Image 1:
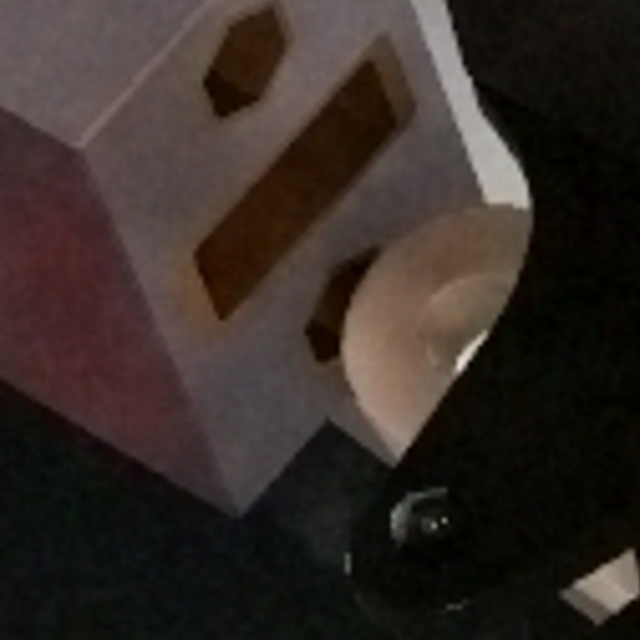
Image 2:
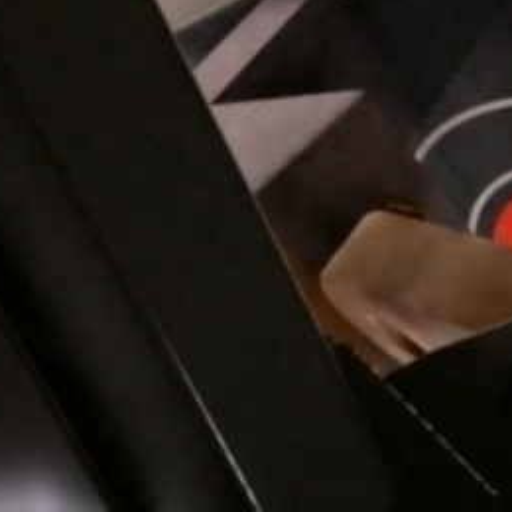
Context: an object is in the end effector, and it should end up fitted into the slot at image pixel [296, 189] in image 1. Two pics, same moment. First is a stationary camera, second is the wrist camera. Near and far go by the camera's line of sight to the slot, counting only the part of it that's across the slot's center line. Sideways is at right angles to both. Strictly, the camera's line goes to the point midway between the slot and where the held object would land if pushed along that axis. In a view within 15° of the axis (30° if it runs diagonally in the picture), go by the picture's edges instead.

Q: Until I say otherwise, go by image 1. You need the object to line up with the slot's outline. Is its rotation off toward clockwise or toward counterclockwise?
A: It's off toward counterclockwise.
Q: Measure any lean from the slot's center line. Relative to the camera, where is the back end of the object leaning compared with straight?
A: Toward the camera
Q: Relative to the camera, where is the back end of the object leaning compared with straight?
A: Toward the camera
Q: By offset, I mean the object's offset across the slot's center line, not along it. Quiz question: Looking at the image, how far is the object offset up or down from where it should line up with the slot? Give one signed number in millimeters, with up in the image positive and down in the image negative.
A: -2.1 mm
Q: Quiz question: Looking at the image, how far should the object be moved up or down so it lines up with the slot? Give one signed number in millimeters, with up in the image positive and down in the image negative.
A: +2.1 mm
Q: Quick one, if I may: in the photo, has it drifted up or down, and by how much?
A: Down, 2.1 mm
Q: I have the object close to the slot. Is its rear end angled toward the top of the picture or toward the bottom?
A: Bottom
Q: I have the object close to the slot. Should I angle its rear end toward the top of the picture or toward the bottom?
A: Top
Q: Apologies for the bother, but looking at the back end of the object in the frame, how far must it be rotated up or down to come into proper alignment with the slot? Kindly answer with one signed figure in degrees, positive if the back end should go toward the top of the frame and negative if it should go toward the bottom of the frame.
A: +6.7°
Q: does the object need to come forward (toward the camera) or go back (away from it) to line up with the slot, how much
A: forward, 7.6 mm
